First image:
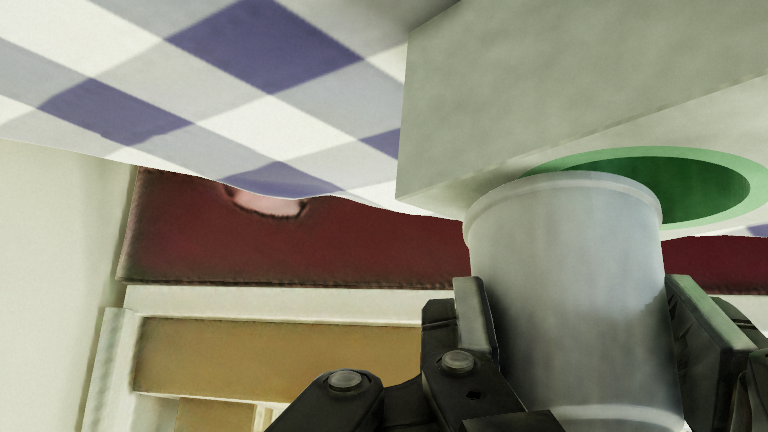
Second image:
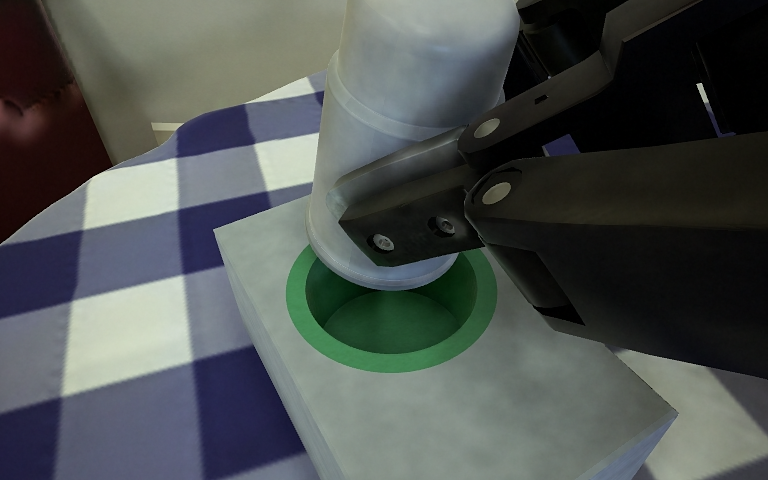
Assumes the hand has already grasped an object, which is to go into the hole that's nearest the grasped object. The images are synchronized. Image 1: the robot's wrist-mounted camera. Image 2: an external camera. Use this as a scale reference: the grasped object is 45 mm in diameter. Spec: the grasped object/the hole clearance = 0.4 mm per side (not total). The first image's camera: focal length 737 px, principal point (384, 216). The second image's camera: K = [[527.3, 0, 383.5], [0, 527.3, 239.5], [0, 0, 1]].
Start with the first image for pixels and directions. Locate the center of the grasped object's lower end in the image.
(559, 221)

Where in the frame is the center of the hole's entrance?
(636, 195)

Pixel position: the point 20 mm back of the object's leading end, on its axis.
(568, 301)

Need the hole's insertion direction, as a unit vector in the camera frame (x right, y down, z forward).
[0.08, -0.95, 0.30]

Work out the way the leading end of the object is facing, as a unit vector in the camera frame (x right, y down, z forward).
[0.02, -0.87, 0.49]

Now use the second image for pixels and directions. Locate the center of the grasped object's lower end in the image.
(384, 224)

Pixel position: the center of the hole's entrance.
(391, 281)

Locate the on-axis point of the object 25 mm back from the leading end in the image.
(399, 160)

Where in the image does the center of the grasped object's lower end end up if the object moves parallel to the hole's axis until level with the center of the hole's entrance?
(384, 237)

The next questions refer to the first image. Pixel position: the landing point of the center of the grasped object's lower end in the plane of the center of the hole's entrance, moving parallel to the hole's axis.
(559, 201)

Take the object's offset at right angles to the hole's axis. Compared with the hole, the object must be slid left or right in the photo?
Right

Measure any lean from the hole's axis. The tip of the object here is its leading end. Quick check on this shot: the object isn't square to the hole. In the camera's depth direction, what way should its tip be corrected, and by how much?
Toward the camera, 11°

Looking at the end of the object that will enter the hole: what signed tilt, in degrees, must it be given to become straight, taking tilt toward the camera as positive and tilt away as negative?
11°

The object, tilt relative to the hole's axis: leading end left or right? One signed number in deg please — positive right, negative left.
-7

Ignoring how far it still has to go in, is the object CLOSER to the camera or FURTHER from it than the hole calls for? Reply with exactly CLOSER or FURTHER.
FURTHER

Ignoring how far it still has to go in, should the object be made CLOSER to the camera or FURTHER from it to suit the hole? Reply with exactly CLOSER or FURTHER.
CLOSER

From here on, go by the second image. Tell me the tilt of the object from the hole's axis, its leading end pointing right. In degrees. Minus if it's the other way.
-10

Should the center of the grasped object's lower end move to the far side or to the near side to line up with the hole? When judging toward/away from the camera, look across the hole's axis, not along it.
near side

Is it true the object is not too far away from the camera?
No

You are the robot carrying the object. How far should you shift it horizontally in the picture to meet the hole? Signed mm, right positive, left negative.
+2 mm

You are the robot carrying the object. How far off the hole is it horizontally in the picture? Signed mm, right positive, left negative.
-2 mm
